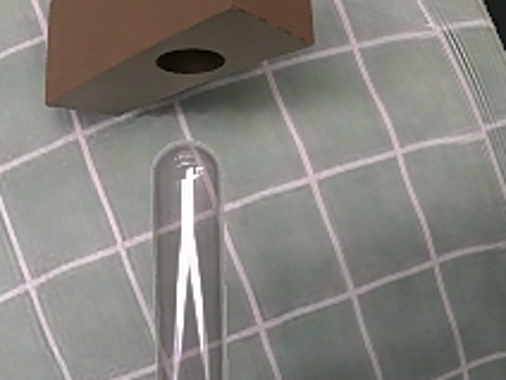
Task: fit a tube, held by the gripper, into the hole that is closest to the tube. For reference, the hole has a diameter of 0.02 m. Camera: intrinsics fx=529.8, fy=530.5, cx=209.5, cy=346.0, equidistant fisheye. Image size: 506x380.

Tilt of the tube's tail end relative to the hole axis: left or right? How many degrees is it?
0°
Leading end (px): (185, 140)
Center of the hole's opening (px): (190, 62)
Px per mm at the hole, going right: 3.5
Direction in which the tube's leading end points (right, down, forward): [-0.02, -0.99, -0.15]
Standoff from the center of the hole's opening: 25.3 mm
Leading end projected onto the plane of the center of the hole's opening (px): (184, 56)
